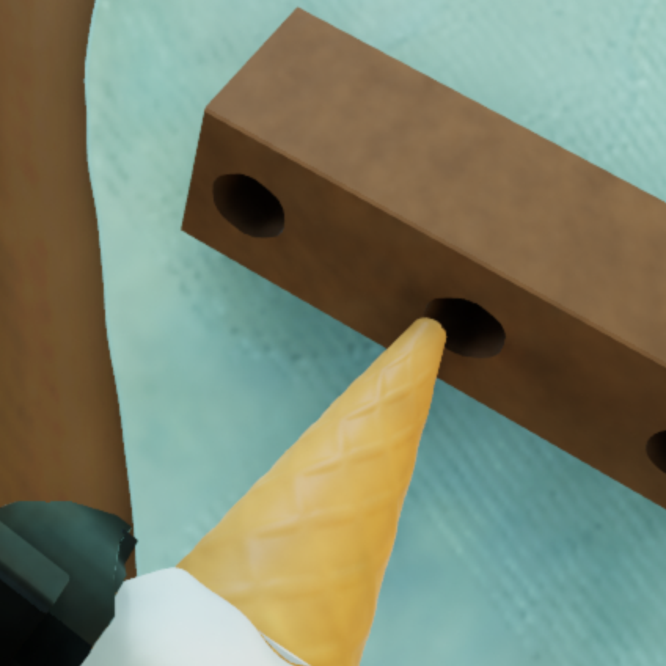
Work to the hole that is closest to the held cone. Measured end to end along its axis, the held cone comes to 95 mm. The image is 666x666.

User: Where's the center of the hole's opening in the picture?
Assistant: [463, 328]

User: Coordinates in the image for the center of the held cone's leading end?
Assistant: [434, 322]

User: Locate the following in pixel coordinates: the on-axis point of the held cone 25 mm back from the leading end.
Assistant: [359, 456]

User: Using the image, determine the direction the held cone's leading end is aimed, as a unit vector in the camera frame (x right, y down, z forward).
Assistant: [0.52, -0.78, 0.36]

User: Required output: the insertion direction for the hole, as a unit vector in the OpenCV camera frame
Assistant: [0.46, -0.66, 0.60]

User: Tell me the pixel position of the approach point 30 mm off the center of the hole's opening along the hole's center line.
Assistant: [392, 476]

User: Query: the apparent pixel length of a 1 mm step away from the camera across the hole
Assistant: 3.8

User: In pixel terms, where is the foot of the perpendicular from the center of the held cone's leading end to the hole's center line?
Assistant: [455, 343]

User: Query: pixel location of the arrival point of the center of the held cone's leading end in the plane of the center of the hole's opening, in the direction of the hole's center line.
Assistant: [442, 307]

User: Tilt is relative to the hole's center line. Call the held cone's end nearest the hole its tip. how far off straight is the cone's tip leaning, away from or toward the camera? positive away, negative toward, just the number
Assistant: -15°

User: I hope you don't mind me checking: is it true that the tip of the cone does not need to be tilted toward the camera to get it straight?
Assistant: Yes

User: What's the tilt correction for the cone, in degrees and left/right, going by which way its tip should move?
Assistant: 3° left

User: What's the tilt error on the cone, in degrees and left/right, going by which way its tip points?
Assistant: 3° right

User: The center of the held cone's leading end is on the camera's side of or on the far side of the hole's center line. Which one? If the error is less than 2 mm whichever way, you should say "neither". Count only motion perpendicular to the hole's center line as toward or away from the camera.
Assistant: Camera's side

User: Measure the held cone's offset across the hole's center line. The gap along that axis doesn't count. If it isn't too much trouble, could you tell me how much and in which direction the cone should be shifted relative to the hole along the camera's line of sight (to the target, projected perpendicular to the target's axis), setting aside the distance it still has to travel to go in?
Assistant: 2.7 mm away from the camera

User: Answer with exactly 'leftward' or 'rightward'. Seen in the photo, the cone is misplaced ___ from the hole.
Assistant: leftward

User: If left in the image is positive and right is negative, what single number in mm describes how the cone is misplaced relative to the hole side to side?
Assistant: +4.5 mm

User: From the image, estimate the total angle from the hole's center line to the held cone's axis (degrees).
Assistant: 15

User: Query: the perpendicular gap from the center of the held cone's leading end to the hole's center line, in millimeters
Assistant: 5.2
